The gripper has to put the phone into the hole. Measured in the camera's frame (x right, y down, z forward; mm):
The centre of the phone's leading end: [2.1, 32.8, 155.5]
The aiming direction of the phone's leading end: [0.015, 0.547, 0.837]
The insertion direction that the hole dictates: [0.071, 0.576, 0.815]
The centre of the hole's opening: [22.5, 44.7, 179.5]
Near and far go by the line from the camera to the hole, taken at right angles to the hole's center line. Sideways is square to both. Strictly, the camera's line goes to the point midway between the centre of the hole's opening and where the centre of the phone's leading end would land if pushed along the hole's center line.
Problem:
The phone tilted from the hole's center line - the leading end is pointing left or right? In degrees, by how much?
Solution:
3 deg left

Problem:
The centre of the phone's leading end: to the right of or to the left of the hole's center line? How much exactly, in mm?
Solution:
18 mm left

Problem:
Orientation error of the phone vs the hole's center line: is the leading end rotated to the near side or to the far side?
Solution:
far side

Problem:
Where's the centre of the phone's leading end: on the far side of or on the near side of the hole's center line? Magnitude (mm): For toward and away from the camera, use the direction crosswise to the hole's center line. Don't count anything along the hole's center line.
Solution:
4 mm to the near side
